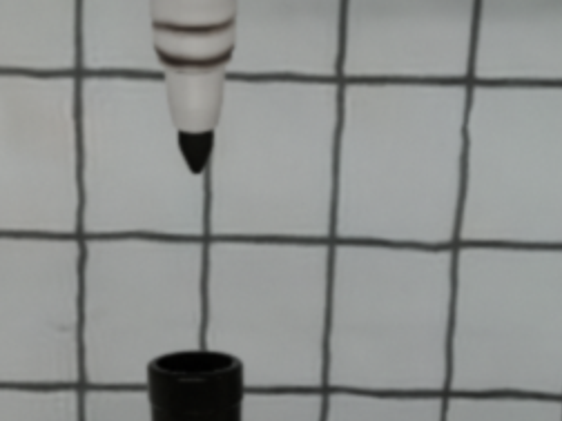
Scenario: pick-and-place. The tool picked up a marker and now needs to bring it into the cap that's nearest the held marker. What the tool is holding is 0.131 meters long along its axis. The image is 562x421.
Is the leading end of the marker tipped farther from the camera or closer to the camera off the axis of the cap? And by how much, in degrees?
23° farther

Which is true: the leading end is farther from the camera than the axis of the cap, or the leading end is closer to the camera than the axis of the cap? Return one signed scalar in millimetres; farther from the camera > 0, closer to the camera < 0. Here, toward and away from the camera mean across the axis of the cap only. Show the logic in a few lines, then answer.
Leading end at (196, 172), cap at (194, 362)
Gap along the axis ≈ 31.6 mm
Pushed straight in, it lands at (201, 369)
Its miss has a component of 7.9 px closer to the camera
Scale that way ≈ 1.69 px/mm
Offset = 7.9 / 1.69 = 4.7 mm
Final answer: -4.7
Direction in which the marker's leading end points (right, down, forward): [0.02, 0.80, 0.59]
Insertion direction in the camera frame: [0.03, 0.97, 0.22]
